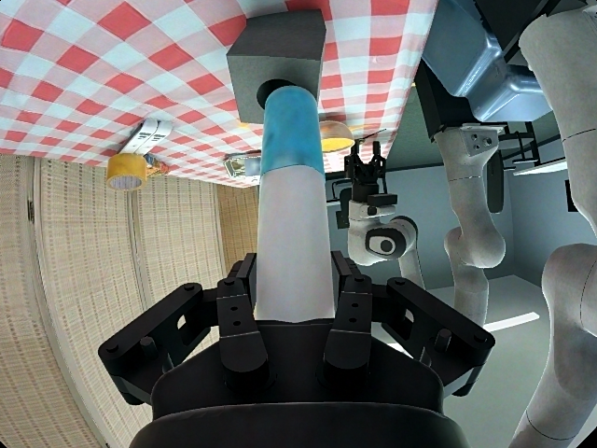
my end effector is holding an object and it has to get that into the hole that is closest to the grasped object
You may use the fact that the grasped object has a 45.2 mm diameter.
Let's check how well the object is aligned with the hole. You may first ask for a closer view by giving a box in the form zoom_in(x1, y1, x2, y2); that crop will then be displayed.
zoom_in(160, 50, 410, 300)
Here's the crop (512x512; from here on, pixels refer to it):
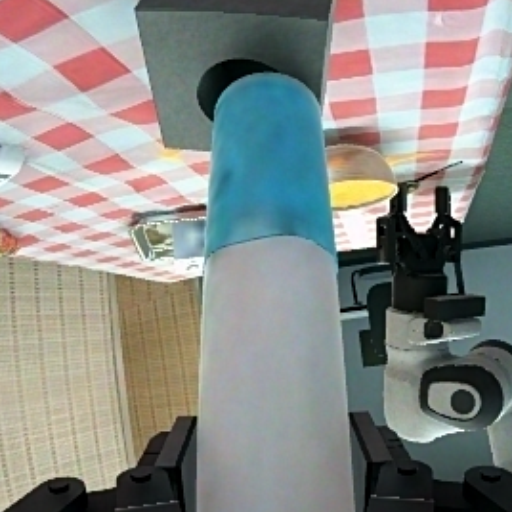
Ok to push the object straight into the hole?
Not yet. Tilt the object's rear end 9 degrees left and 5 degrees away from the camera, pivoting on its leading end. Move the object 9.7 mm left and 2.5 mm away from the camera. Then slide it straight in.
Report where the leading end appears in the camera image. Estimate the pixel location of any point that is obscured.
(267, 110)
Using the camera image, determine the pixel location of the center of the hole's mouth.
(246, 99)
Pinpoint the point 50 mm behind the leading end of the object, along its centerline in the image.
(268, 194)
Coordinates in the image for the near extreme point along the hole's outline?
(257, 60)
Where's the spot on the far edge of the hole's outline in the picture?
(237, 134)
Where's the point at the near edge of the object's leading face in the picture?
(278, 71)
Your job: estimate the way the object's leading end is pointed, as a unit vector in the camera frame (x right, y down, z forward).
[-0.03, -0.91, 0.41]
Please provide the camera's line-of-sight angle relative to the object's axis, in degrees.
39 degrees
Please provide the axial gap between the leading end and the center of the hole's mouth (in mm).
6.1 mm
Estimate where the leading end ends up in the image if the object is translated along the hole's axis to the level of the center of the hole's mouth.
(269, 101)
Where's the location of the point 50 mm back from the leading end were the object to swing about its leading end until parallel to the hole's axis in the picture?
(244, 198)
